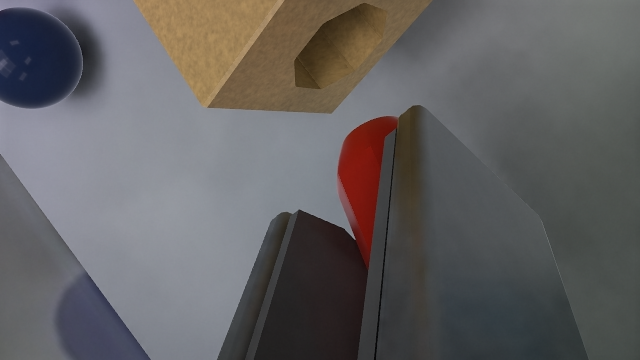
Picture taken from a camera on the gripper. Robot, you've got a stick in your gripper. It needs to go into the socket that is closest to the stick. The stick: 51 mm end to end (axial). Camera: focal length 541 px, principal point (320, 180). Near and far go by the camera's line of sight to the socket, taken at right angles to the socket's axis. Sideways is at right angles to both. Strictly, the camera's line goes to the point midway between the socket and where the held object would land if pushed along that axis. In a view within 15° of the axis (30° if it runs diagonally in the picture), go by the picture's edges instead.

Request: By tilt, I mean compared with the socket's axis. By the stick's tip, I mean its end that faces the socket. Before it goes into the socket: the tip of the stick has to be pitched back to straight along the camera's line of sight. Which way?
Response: Toward the lens
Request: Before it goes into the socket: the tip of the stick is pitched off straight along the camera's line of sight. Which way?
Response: Away from the lens
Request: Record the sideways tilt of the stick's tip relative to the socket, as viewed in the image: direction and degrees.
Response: Right, 11°
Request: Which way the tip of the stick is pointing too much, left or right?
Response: It points too much to the right.
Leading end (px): (373, 135)
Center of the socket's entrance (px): (340, 49)
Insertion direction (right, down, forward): [-0.55, -0.77, 0.32]
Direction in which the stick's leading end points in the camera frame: [-0.32, -0.84, 0.44]
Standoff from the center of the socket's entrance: 14.8 mm
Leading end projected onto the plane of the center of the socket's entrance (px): (323, 72)
